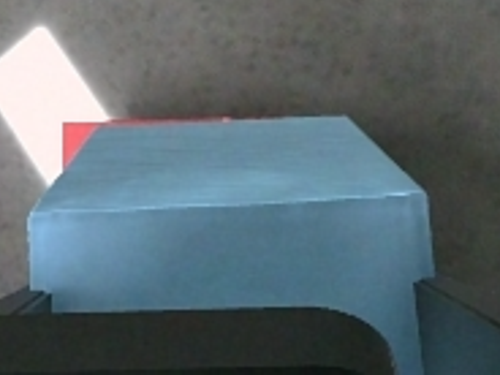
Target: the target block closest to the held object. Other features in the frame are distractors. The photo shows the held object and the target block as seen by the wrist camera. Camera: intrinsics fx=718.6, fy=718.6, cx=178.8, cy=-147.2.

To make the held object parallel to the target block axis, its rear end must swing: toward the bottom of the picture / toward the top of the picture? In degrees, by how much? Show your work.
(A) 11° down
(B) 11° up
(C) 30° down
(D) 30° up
Leading end at (226, 253)
20 mm back along its center line: (229, 291)
If it were straight, that would be at (214, 271)
The difference has a component of 20.5 px toward the bottom of the picture
At about 5.46 px/mm, that's 20.5 / 5.46 = 3.8 mm
Its rear end leans asin(3.8 / 20) = 11° that way, so its leading end points toward the top of the picture
=> B
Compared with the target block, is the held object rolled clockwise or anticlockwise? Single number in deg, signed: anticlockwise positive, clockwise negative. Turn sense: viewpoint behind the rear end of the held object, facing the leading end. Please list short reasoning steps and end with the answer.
Across its leading end, its midline runs from (95, 259) to (357, 248)
Matched to the target block, that would run from (95, 259) to (357, 248)
So it's rolled about 0°
=> 0
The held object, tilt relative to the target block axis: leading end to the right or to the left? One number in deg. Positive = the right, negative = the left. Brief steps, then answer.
Leading end at (226, 253)
20 mm back along its center line: (229, 291)
If it were straight, that would be at (214, 271)
The difference has a component of 14.4 px to the right
At about 4.75 px/mm, that's 14.4 / 4.75 = 3.0 mm
Its rear end leans asin(3.0 / 20) = 9° that way, so its leading end points to the left
=> -9
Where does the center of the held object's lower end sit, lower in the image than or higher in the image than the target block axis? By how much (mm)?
higher, 0.5 mm
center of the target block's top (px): (170, 244)
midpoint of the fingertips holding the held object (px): (223, 276)
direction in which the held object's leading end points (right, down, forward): [0.03, 0.16, 0.99]
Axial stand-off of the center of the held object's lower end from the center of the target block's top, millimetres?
Unclear when looking along the axis: roughly 8 to 30 mm. A look from the side would help.
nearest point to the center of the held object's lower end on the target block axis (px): (159, 254)
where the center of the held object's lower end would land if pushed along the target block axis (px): (232, 244)
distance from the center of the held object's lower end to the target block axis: 16.0 mm
